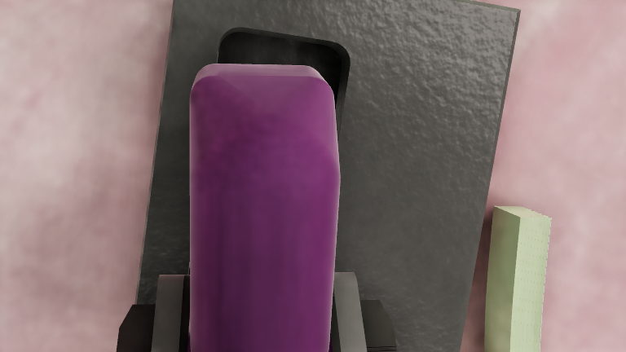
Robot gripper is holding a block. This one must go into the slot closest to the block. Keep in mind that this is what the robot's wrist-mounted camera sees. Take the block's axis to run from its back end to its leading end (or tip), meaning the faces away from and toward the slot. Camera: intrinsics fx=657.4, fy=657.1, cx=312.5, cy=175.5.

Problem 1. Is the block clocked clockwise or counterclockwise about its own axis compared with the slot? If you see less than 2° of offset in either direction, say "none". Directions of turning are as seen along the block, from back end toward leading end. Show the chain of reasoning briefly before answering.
Across its leading end, its midline runs from [195, 205] to [317, 206]
Matched to the slot, that would run from [195, 198] to [316, 213]
So it's rolled about 7° counterclockwise
Answer: counterclockwise
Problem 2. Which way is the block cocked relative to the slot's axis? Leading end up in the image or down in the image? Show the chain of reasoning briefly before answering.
Leading end at [257, 206]
30 mm back along its center line: [262, 261]
If it were straight, that would be at [265, 233]
The difference has a component of 29.1 px down in the image
At about 5.39 px/mm, that's 29.1 / 5.39 = 5.4 mm
Its back end leans asin(5.4 / 30) = 10° that way, so its leading end points up in the image
Answer: up
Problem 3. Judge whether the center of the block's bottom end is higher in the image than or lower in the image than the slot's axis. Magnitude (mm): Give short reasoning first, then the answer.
Leading end at [257, 206], slot at [267, 177]
Gap along the axis ≈ 6.9 mm
Pushed straight in, it lands at [255, 201]
Its miss has a component of 23.6 px down in the image
Scale that way ≈ 4.2 px/mm
Offset = 23.6 / 4.2 = 5.6 mm
Answer: lower, 5.6 mm
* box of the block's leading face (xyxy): [194, 61, 324, 332]
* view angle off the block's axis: 20°
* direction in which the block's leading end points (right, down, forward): [-0.11, -0.30, 0.95]
